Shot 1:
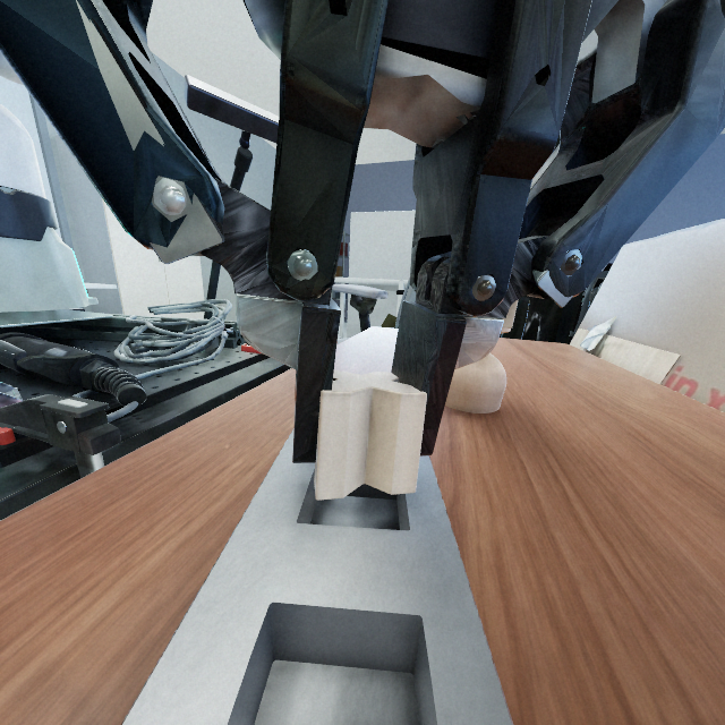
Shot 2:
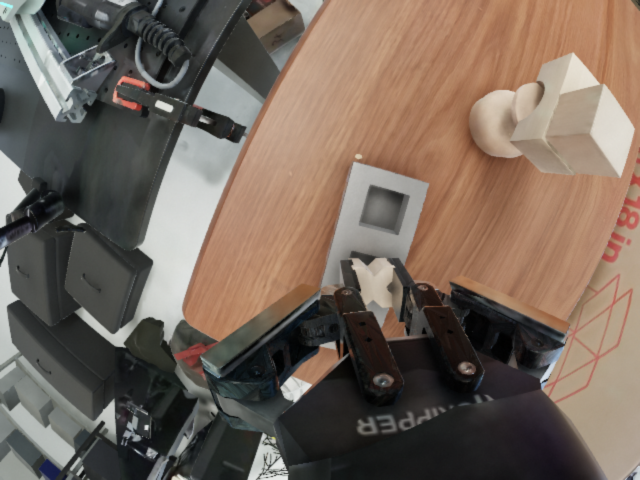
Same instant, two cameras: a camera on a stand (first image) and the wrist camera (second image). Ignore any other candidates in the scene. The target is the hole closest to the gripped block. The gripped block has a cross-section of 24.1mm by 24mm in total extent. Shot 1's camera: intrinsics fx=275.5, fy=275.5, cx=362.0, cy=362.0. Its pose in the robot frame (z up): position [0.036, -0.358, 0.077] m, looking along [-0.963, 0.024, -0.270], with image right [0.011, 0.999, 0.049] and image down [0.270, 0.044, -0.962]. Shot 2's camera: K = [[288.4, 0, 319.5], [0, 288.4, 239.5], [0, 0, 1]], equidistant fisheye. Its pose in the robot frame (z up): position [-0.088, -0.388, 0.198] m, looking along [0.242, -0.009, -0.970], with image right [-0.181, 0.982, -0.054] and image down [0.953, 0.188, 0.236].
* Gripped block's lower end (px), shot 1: [358, 469]
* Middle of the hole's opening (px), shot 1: [356, 487]
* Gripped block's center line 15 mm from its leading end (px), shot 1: [362, 416]
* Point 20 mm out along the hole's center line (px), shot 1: [360, 421]
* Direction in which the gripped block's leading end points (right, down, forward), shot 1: [-0.08, 0.98, 0.16]
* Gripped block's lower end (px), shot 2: [366, 276]
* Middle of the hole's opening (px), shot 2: [365, 274]
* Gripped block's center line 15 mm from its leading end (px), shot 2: [370, 283]
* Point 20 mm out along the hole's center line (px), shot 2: [368, 286]
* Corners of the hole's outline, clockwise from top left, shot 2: [351, 250], [390, 260], [378, 296], [340, 287]
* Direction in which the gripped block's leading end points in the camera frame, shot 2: [0.00, -0.13, 0.99]
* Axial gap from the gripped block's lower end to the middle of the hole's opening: 5 mm
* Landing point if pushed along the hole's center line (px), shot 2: [365, 273]
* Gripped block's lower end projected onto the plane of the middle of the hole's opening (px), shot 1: [357, 486]
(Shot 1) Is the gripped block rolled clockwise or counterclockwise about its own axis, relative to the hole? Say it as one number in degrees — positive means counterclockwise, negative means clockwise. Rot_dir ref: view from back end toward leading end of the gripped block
+15
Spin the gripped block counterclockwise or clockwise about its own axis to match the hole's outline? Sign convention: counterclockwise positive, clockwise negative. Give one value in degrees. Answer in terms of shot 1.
-15
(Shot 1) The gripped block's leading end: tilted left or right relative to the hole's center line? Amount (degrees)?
Left, 2°
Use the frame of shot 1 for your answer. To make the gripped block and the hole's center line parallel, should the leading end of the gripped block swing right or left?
Right
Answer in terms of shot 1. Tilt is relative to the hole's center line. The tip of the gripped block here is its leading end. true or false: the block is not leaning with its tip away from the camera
true
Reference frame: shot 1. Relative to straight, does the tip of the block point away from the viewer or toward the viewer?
toward
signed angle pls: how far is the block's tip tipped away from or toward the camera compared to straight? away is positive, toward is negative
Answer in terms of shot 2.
+5°
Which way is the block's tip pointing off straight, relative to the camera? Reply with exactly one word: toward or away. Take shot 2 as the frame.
away
